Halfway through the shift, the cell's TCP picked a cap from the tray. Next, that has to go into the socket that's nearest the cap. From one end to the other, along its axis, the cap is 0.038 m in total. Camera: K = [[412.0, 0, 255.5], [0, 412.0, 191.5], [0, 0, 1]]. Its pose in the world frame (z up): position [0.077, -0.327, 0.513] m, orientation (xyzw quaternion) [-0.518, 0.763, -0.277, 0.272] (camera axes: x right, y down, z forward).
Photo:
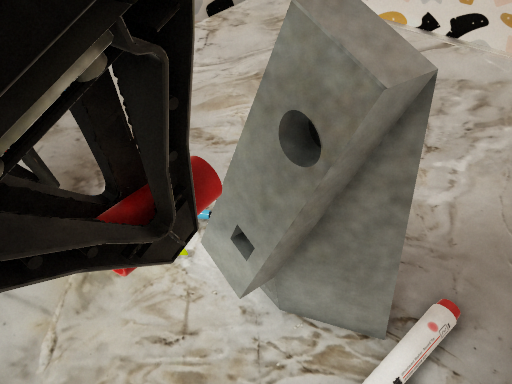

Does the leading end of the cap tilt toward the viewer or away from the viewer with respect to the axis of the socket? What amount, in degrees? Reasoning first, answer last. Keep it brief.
If it were straight, the cap would be seen about 63° from end-on
It's seen about 61° from end-on
Its back end leans 63 - 61 = 2° toward the viewer, so its leading end points away from the viewer
Answer: 2 deg away

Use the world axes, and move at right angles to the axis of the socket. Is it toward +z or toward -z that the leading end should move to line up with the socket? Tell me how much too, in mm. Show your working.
Move toward the bottom of the picture ≈ 0.7 mm, along [-0.65, -0.09, -0.75]
Move away from the viewer ≈ -3.5 mm, along [0.66, 0.42, -0.62]
z: 0.7 × -0.75 + -3.5 × -0.62 = 1.6 mm
Answer: 1.6 mm +z

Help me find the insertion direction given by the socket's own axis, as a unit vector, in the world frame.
[0.37, -0.90, -0.22]

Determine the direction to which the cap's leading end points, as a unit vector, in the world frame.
[0.53, -0.84, -0.07]

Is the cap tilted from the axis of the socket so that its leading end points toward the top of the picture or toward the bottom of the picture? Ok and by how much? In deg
13 deg up

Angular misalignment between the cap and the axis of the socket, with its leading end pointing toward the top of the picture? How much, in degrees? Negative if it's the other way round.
13

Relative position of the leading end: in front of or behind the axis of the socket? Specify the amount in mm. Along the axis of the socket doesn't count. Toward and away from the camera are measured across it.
3.5 mm behind

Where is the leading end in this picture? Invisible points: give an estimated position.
[204, 176]

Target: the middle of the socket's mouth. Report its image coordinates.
[298, 139]

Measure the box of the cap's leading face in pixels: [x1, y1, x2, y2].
[186, 155, 222, 197]

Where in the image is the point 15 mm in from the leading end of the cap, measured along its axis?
[168, 204]

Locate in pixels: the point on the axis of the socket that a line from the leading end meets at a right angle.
[210, 176]

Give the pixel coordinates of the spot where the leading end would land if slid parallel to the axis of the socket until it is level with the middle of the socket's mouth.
[291, 140]
